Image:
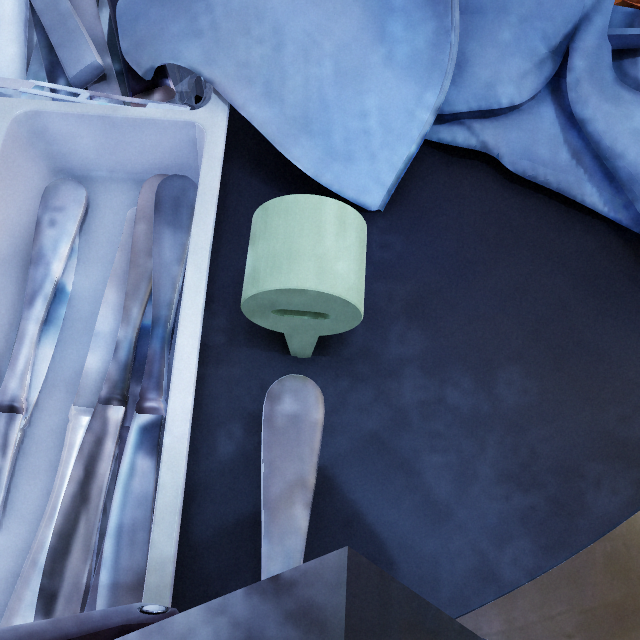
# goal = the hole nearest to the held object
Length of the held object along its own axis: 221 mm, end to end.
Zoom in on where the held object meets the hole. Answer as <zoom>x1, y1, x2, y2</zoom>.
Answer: <zoom>130, 180, 510, 560</zoom>
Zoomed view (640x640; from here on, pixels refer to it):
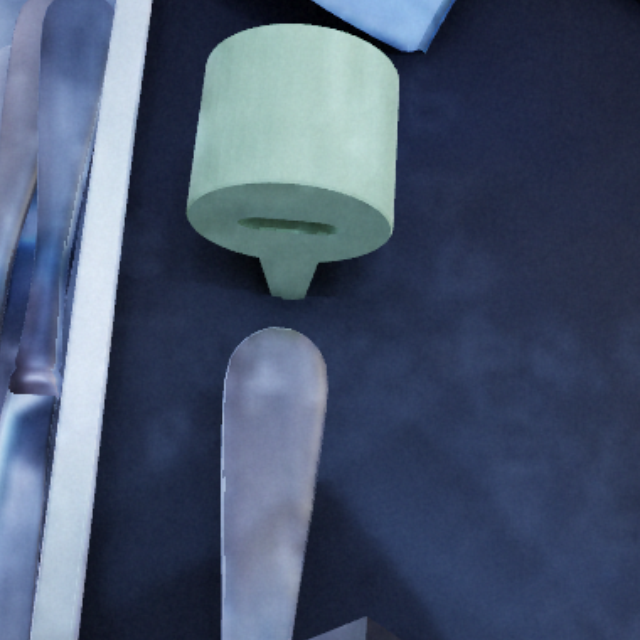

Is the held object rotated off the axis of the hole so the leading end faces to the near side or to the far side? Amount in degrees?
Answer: Far side, 6°

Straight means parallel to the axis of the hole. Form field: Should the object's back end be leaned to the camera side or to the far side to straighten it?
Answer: The back end should be leaned 6° to the far side.

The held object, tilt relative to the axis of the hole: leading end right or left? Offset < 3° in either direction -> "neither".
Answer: neither

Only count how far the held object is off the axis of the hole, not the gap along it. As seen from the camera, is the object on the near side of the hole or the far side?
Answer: near

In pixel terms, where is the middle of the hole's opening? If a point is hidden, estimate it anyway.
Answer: (289, 226)

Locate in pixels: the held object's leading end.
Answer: (280, 328)

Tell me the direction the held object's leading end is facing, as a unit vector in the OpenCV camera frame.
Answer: [0.05, -0.88, 0.47]

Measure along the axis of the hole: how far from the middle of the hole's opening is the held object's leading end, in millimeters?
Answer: 24.0 mm

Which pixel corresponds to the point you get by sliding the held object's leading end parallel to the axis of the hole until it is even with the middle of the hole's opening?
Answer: (290, 223)
